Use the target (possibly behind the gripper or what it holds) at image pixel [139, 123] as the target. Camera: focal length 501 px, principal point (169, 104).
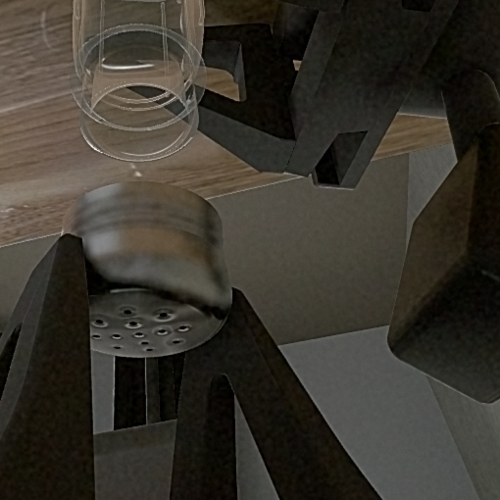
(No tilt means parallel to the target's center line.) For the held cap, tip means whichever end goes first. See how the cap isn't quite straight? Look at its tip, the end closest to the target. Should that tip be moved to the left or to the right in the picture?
Left
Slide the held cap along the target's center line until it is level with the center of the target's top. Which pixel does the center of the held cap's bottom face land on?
(140, 128)
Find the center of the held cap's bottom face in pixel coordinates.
(142, 230)
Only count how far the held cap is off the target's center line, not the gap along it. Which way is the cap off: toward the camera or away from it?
Away from the camera, 1.8 mm.
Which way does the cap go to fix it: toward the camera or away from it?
Toward the camera, 1.8 mm.
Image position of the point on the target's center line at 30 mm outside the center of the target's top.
(142, 225)
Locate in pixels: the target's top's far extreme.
(140, 162)
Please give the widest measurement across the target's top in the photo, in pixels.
119 px
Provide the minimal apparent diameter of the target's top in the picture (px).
84 px
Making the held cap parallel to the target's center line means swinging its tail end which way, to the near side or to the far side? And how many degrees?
0 degrees
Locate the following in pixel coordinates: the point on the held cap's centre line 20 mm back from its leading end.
(139, 326)
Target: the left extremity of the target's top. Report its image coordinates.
(78, 125)
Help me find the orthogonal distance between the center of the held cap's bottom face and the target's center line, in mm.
1.8 mm
